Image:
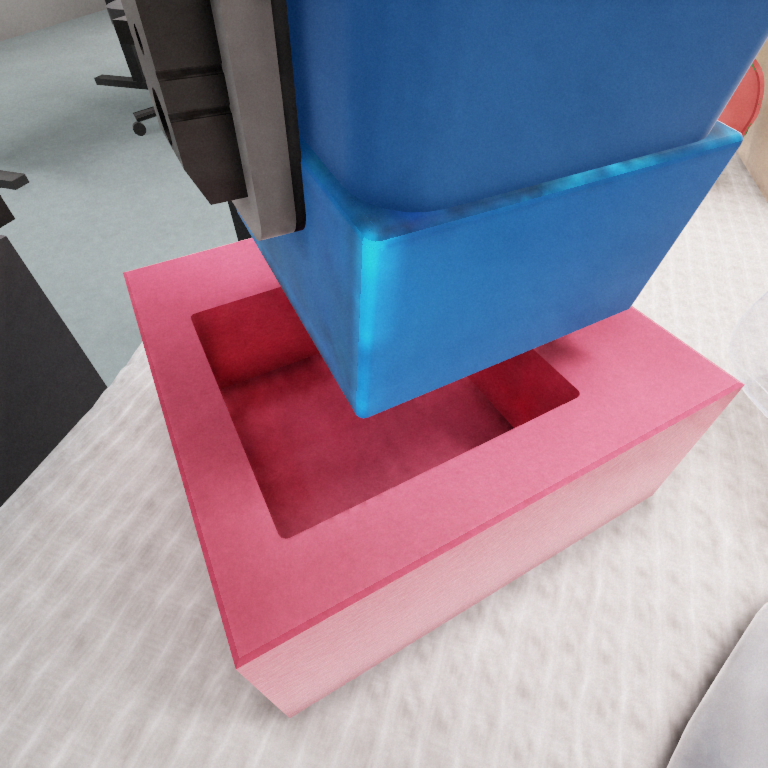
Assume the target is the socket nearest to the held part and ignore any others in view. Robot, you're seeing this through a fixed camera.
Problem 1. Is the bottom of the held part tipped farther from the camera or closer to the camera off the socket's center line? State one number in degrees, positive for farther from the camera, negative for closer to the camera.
5.6

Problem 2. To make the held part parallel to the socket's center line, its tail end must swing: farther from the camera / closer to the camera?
Farther

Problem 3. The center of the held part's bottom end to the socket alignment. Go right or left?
Left

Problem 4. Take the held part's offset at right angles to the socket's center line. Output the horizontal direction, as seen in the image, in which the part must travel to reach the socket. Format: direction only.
left

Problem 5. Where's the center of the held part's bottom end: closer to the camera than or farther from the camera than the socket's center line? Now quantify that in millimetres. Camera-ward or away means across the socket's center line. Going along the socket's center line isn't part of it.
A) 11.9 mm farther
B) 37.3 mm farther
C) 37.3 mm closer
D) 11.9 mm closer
A

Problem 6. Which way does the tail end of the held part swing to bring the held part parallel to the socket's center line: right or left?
Left

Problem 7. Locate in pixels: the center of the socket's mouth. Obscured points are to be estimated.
[369, 351]

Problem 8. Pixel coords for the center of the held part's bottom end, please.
[424, 255]

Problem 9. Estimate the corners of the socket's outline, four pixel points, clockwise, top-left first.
[189, 315], [418, 244], [583, 394], [281, 542]

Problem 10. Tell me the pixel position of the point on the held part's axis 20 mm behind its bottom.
[439, 168]

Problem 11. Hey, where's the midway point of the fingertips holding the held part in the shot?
[452, 159]

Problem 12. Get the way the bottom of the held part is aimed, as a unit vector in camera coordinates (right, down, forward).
[-0.07, 0.59, 0.80]

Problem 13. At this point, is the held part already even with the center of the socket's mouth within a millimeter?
No

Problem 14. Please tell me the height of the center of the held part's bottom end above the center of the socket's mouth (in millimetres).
18.2

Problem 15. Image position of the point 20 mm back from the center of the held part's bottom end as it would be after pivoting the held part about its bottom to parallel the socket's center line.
[430, 163]

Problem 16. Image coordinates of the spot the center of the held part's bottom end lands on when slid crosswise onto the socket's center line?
[366, 287]

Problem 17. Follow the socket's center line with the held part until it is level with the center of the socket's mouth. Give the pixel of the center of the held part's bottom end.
[420, 318]

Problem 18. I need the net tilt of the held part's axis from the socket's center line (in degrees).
7.3
